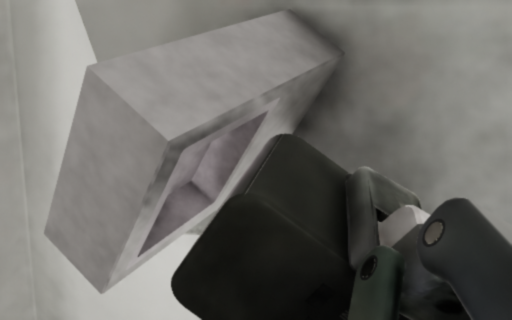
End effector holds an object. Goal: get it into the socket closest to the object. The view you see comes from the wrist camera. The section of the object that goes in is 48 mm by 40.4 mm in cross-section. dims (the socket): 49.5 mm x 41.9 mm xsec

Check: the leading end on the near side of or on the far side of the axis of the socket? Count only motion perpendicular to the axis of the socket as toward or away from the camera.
near side

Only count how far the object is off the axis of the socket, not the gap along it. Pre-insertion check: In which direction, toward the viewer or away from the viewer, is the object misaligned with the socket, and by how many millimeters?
Toward the viewer, 9.4 mm

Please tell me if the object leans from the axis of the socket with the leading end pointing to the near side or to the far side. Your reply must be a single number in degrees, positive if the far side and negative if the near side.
-12.3

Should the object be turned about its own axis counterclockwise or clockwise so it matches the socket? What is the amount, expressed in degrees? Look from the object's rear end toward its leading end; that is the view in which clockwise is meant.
counterclockwise, 7.6°

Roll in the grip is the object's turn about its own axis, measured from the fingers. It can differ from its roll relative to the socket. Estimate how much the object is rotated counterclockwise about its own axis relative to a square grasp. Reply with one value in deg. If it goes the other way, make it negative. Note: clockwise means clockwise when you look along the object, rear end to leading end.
1.5

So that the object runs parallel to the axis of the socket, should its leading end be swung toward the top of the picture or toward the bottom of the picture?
up

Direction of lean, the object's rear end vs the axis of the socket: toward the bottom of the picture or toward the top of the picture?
up

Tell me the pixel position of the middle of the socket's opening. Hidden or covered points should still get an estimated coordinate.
(203, 183)

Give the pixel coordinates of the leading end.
(222, 202)

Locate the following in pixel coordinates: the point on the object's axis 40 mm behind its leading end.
(329, 280)

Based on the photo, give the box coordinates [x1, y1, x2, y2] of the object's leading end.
[165, 130, 275, 282]

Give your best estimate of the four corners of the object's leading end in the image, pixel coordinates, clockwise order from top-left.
(275, 130), (232, 192), (165, 282), (216, 209)

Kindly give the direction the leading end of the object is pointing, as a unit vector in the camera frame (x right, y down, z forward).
[-0.81, -0.59, -0.02]

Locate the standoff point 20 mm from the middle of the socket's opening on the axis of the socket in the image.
(248, 225)

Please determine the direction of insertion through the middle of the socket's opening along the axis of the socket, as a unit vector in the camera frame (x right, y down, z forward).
[-0.73, -0.65, 0.21]

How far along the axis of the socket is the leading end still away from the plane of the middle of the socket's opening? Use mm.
10.9 mm

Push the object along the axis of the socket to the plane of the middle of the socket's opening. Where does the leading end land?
(197, 178)
